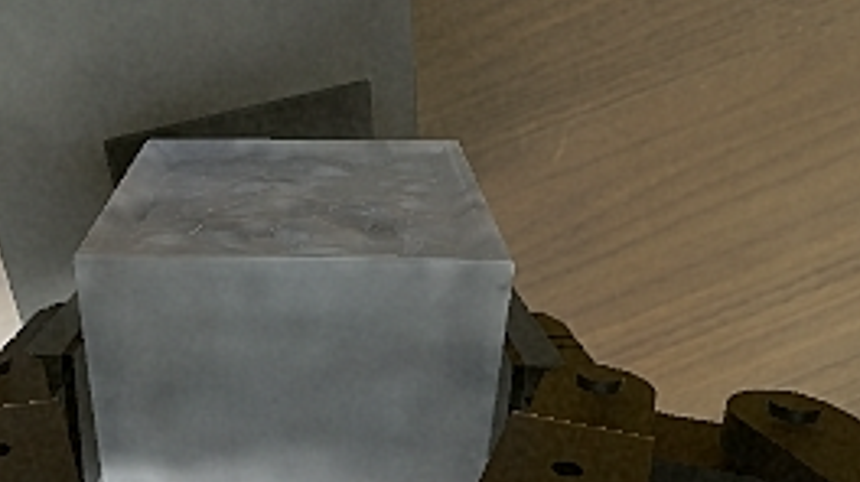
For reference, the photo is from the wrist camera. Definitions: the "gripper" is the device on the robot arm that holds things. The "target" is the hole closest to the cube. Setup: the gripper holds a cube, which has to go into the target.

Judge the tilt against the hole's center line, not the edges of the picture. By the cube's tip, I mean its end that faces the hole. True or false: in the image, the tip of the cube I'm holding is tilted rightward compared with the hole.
True
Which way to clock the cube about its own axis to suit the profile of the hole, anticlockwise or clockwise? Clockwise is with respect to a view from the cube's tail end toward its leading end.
Anticlockwise
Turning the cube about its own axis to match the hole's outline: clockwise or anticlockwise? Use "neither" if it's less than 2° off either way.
Anticlockwise
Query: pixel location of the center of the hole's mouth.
[259, 231]
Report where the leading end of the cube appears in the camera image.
[299, 273]
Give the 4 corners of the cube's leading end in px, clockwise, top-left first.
[146, 137], [459, 139], [434, 392], [166, 386]
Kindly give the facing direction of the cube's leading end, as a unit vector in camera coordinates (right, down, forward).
[0.07, -0.49, 0.87]
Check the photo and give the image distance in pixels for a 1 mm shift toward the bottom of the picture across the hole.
4.4
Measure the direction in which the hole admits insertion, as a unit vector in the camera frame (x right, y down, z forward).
[-0.31, -0.44, 0.84]
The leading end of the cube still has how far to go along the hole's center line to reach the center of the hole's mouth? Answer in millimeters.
25 mm
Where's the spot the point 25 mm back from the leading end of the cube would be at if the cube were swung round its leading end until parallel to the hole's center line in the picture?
[353, 332]
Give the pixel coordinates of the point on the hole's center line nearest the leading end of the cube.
[299, 276]
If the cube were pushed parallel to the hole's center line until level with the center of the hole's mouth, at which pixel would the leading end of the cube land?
[259, 229]
